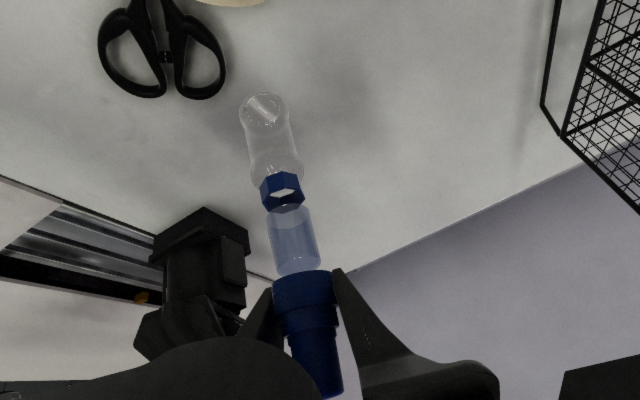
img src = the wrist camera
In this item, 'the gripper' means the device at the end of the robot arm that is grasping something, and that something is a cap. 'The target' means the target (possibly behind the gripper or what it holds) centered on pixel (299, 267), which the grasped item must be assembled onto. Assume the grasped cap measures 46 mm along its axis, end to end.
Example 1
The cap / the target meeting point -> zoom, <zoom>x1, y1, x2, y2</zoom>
<zoom>210, 180, 430, 400</zoom>
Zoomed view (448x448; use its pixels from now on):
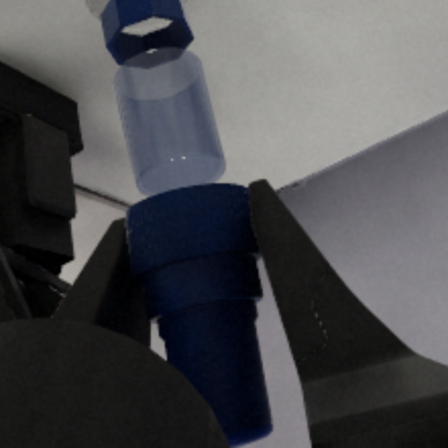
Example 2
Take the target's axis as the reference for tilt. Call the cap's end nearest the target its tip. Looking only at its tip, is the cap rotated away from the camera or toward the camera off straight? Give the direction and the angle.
Toward the camera, 7°
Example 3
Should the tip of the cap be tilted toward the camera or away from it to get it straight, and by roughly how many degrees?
Away from the camera, 7°
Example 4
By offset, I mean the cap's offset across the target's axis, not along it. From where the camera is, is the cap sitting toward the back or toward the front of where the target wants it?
back
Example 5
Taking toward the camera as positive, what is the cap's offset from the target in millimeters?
-1.6 mm
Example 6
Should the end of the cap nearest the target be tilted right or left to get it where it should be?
left
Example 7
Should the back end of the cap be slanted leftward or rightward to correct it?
It should be slanted rightward.
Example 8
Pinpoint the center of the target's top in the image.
(182, 178)
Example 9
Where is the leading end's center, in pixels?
(189, 204)
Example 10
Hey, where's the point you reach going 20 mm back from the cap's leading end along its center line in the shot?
(204, 300)
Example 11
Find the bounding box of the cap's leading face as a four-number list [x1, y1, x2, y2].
[125, 181, 251, 223]
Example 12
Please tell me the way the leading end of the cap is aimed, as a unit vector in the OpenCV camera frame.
[-0.19, -0.85, 0.49]
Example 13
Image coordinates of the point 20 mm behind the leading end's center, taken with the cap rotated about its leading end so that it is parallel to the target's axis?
(210, 296)
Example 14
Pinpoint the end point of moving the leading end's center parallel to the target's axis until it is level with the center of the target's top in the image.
(183, 181)
